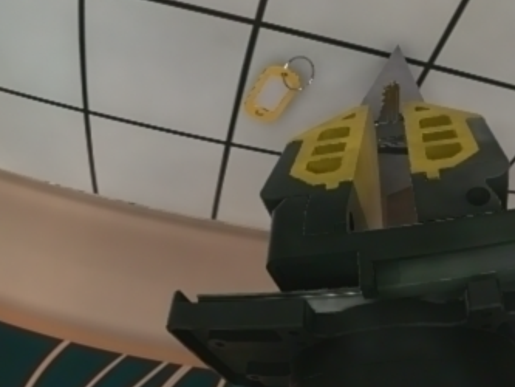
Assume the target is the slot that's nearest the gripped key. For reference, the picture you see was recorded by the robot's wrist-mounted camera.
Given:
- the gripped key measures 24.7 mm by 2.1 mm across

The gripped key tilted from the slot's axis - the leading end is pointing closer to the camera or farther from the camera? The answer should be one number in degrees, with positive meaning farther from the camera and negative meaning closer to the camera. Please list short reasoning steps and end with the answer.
If it were straight, the gripped key would be seen about 41° from end-on
It's seen about 24° from end-on
Its tail end leans 41 - 24 = 17° closer to the camera, so its leading end points farther from the camera
Answer: +17

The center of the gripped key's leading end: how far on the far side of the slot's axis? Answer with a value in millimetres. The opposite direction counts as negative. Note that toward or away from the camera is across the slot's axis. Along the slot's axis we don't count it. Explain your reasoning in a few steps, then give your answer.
Leading end at (390, 144), slot at (390, 150)
Gap along the axis ≈ 4.7 mm
Pushed straight in, it lands at (390, 151)
Its miss has a component of 0.8 px closer to the camera
Scale that way ≈ 1.75 px/mm
Offset = 0.8 / 1.75 = 0.5 mm
Answer: -0.5

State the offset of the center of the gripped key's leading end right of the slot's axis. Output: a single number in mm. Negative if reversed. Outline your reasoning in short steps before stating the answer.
Leading end at (390, 144), slot at (390, 150)
Gap along the axis ≈ 4.7 mm
Pushed straight in, it lands at (390, 151)
Its miss has a component of 0.1 px right
Scale that way ≈ 2.29 px/mm
Offset = 0.1 / 2.29 = 0.0 mm
Answer: 0.0

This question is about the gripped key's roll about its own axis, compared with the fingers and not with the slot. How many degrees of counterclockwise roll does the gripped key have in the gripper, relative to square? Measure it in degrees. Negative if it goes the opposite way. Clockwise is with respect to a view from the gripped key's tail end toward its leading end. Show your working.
Across its leading end, its midline runs from (367, 148) to (413, 140)
Square in the fingers, that would run from (366, 146) to (413, 142)
So it's rolled about 5° counterclockwise
Answer: +5

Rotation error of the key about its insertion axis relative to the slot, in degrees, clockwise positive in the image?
-14

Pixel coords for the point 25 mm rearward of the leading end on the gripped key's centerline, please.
(389, 118)

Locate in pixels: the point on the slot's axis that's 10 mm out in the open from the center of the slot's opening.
(390, 135)

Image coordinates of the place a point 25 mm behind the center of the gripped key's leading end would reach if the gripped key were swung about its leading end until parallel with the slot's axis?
(390, 102)
